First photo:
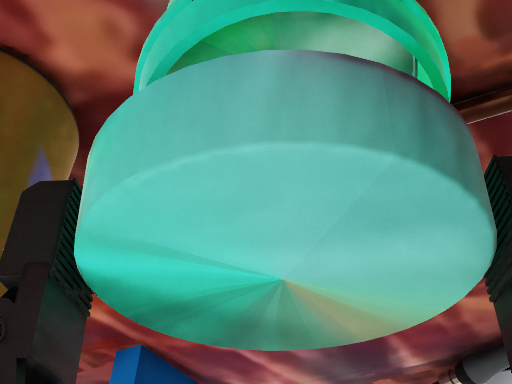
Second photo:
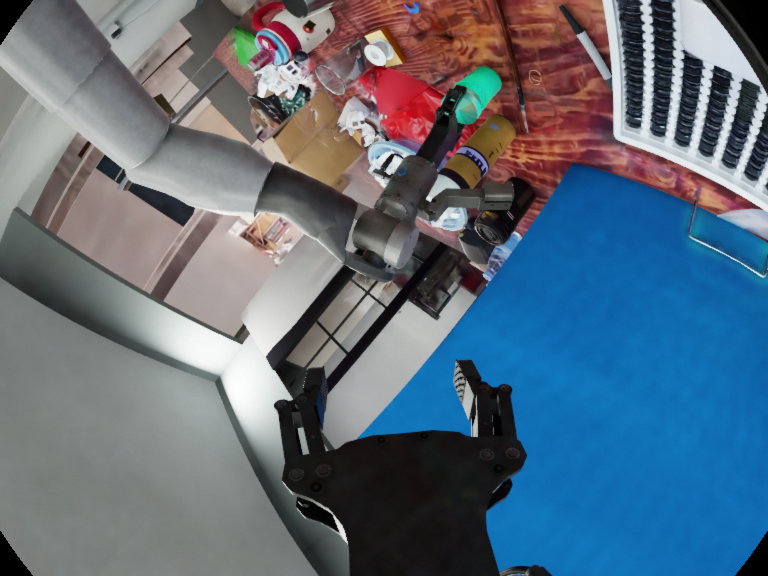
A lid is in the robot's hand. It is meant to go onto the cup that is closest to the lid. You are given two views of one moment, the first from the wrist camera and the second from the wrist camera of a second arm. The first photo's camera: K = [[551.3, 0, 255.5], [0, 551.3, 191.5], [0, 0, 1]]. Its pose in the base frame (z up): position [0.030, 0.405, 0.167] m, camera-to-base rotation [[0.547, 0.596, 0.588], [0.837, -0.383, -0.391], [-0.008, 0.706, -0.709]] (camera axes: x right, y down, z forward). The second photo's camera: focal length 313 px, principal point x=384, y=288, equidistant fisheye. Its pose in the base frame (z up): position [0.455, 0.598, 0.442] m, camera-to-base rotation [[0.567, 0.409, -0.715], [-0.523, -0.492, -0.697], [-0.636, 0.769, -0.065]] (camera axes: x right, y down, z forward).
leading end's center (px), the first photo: x=280, y=200
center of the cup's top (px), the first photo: x=292, y=145
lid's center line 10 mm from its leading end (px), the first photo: x=282, y=249
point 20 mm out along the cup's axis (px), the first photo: x=296, y=222
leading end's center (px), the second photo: x=462, y=104
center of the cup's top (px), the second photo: x=467, y=99
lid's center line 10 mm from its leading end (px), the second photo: x=460, y=108
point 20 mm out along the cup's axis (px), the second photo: x=460, y=105
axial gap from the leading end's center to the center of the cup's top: 14 mm
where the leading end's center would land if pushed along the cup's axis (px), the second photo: x=467, y=100
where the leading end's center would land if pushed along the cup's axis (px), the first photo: x=278, y=147
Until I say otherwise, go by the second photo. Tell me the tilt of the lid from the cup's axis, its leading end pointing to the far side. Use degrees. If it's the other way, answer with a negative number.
4
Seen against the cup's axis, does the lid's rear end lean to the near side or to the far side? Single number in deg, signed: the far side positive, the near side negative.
-4
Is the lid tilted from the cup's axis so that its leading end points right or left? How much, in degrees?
8 deg left
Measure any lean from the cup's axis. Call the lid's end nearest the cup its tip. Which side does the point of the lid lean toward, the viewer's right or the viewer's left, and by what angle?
The viewer's left, 8°
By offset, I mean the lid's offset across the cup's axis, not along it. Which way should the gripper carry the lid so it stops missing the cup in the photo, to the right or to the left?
It should carry it to the left.
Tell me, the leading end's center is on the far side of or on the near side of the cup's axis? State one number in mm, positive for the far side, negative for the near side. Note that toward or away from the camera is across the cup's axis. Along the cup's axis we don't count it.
2
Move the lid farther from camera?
No
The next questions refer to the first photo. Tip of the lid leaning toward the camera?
Yes
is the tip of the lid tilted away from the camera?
no
